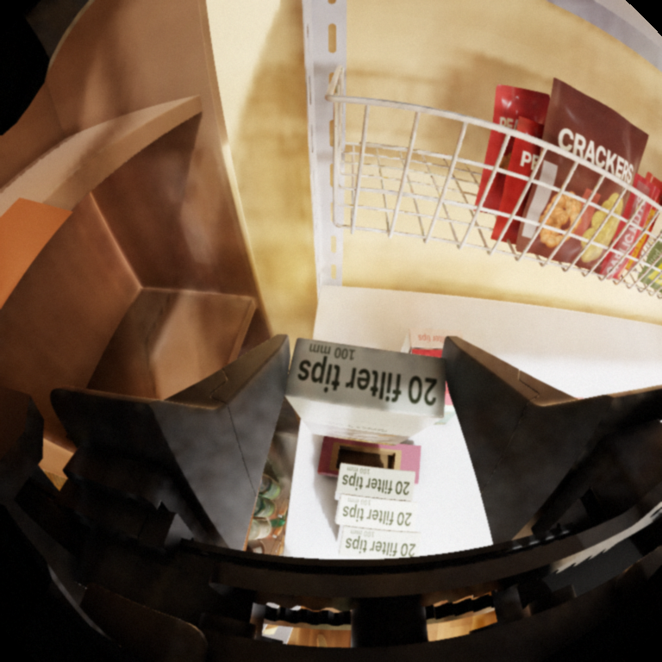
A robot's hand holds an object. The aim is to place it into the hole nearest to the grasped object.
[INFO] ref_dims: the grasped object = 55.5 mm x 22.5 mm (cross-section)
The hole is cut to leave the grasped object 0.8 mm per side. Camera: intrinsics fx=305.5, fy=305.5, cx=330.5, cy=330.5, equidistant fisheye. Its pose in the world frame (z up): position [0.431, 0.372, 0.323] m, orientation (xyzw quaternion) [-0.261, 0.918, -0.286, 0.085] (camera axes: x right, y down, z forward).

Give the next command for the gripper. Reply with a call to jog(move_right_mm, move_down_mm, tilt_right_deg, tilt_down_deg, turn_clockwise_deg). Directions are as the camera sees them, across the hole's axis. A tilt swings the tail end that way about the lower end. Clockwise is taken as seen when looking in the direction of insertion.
jog(17.4, 4.7, 2, -8, -1)
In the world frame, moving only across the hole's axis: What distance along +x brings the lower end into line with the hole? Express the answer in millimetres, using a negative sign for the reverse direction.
-17
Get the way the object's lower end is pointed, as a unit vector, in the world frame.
[0.05, -0.13, -0.99]
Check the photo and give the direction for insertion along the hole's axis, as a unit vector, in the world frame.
[0.00, 0.00, -1.00]
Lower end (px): (355, 423)
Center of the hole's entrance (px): (366, 460)
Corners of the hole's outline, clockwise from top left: (339, 445), (395, 452), (393, 475), (335, 468)
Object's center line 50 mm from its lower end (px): (360, 408)
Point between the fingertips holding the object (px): (365, 348)
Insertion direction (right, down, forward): [0.01, 0.57, 0.82]
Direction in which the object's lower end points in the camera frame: [0.03, 0.45, 0.89]
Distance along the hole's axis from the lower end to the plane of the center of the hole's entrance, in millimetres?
Unclear from nearly end-on: about 97 to 129 mm. A side view would settle it.
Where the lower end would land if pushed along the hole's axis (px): (348, 456)
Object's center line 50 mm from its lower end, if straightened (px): (362, 394)
